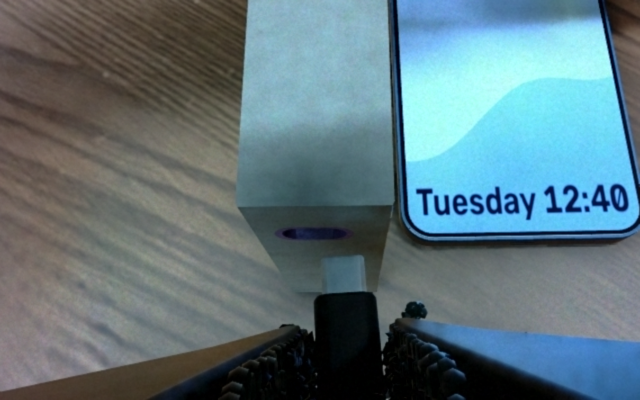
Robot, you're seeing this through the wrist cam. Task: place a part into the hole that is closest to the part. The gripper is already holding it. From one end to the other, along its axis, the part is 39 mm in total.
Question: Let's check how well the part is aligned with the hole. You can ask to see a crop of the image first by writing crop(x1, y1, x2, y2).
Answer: crop(220, 140, 480, 400)
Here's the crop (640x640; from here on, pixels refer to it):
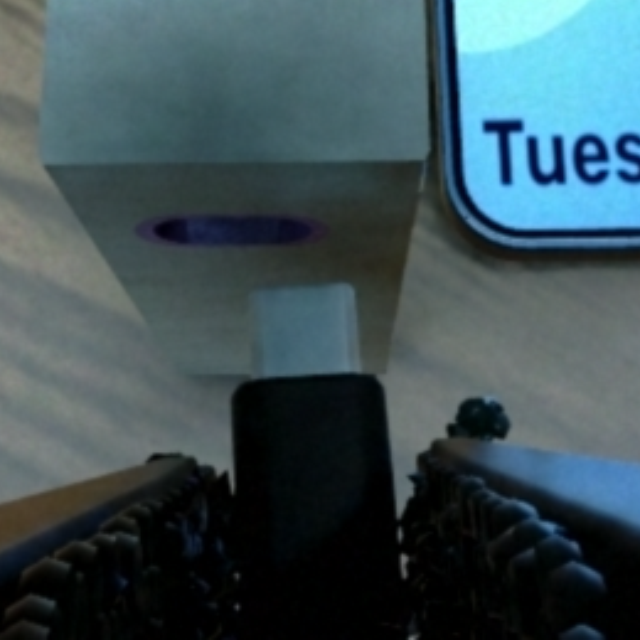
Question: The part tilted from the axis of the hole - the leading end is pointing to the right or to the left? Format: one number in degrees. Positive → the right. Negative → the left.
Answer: -3
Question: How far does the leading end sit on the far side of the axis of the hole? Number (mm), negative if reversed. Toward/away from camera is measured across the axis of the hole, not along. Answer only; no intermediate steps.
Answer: -3.6
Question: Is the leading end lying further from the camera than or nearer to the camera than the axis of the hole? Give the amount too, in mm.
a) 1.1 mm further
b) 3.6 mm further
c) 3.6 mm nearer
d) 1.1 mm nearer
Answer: c
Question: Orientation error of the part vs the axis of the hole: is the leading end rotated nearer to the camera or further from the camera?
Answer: Further
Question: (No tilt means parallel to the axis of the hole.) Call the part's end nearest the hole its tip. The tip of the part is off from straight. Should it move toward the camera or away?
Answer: toward
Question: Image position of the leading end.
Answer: (300, 289)
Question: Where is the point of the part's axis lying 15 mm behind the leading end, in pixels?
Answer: (313, 483)
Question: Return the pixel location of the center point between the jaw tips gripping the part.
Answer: (316, 536)
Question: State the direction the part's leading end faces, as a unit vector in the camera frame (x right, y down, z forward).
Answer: [-0.05, -0.91, 0.42]
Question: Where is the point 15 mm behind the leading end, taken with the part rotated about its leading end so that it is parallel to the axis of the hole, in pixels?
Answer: (300, 486)
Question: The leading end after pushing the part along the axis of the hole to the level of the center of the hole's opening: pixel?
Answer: (300, 219)
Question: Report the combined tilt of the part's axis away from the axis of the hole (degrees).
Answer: 7
